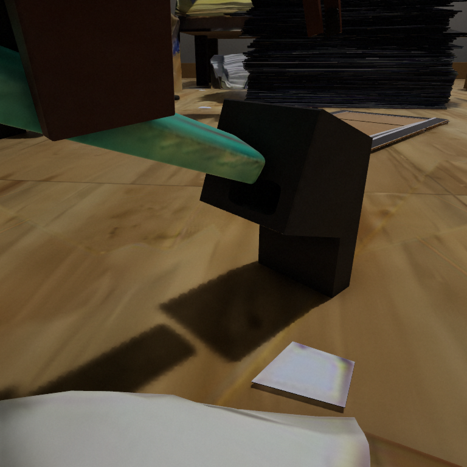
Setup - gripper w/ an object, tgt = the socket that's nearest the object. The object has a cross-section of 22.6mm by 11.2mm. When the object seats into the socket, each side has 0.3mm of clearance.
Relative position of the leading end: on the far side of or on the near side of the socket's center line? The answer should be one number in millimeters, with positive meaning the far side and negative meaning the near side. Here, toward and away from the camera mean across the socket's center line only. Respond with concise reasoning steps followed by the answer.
Leading end at (242, 159), socket at (253, 193)
Gap along the axis ≈ 3.2 mm
Pushed straight in, it lands at (248, 160)
Its miss has a component of 11.8 px to the far side
Scale that way ≈ 2.12 px/mm
Offset = 11.8 / 2.12 = 5.6 mm
Answer: 5.6
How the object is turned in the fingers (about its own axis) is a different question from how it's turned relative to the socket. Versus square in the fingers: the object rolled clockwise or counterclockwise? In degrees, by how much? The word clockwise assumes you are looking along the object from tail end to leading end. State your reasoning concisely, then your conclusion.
Across its leading end, its midline runs from (235, 172) to (249, 145)
Square in the fingers, that would run from (237, 173) to (247, 144)
So it's rolled about 12° clockwise
Answer: 12° clockwise
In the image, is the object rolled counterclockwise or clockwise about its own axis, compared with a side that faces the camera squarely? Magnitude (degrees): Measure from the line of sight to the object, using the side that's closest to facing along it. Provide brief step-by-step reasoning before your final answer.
Across its leading end, its midline runs from (235, 172) to (249, 145)
Square to the camera, that would run from (238, 173) to (247, 144)
So it's rolled about 15° clockwise
Answer: 15° clockwise
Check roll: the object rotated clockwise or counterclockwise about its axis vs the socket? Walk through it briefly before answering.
Across its leading end, its midline runs from (235, 172) to (249, 145)
Matched to the socket, that would run from (238, 173) to (246, 144)
So it's rolled about 17° clockwise
Answer: clockwise
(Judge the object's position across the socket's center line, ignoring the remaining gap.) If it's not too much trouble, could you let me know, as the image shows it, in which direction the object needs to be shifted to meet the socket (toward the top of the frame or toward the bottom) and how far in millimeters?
Toward the bottom of the frame, 10.8 mm
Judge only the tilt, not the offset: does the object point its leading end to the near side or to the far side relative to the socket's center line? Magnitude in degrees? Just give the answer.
1° to the far side
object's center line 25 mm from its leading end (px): (189, 142)
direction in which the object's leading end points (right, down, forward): [0.66, 0.05, 0.75]
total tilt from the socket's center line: 1°
